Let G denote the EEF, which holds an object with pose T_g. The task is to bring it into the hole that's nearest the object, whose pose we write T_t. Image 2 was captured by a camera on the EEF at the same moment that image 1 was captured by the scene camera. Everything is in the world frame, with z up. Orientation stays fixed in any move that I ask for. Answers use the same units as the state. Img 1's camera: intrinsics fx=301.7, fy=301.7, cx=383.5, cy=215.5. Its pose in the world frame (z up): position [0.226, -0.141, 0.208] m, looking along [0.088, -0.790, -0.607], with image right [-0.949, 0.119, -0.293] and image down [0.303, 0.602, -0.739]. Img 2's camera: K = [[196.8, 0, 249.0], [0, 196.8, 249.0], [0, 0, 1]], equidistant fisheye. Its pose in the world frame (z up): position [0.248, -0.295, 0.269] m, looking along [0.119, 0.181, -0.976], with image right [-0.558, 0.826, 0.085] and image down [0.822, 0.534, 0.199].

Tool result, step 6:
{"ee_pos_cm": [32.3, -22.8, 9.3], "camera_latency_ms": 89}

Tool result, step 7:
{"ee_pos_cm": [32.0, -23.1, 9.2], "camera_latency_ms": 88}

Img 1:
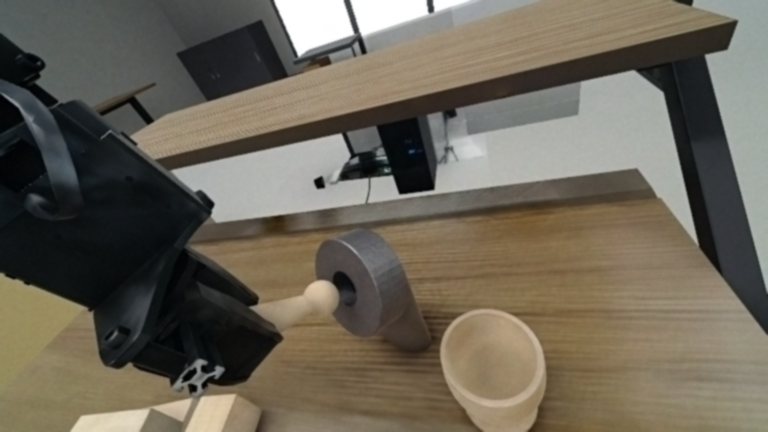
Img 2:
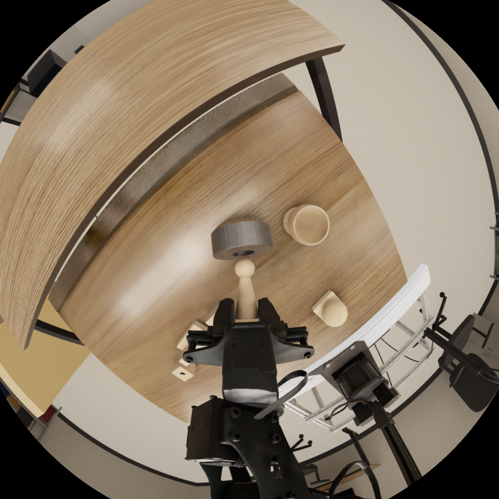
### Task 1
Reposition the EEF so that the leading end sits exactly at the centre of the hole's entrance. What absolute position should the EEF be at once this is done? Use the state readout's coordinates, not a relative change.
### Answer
[31.6, -23.4, 8.9]
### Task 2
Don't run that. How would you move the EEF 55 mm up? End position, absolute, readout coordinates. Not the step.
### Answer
[32.0, -23.1, 14.7]
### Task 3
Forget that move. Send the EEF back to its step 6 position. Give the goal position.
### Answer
[32.3, -22.8, 9.3]
